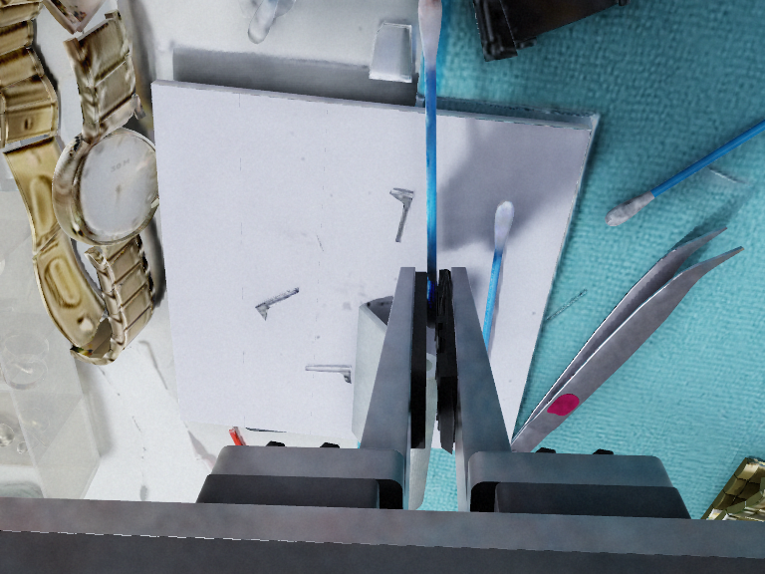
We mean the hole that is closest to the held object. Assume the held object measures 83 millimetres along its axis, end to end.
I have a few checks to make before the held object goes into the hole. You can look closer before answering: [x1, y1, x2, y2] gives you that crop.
[350, 230, 550, 430]
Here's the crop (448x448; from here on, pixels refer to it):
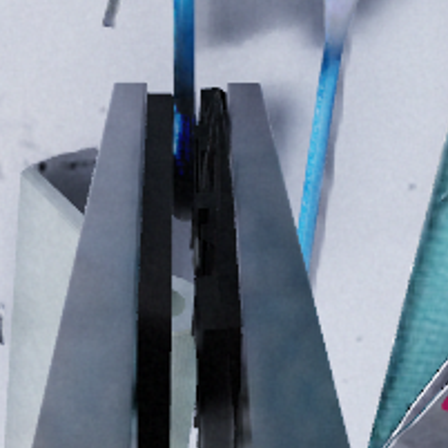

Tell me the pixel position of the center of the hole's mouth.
(160, 301)

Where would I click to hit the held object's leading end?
(185, 218)

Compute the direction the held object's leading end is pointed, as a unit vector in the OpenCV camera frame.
[0.04, 0.88, 0.47]

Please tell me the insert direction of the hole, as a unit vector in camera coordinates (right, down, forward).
[-0.07, 0.86, 0.51]

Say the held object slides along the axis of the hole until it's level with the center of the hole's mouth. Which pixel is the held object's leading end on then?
(175, 295)

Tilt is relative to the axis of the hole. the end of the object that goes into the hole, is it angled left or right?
right

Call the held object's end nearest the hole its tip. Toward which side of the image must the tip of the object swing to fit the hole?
Left

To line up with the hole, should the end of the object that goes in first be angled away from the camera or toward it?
away

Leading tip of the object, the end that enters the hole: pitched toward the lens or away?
Toward the lens

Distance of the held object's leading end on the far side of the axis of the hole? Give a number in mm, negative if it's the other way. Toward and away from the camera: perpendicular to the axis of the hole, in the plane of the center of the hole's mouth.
1.7
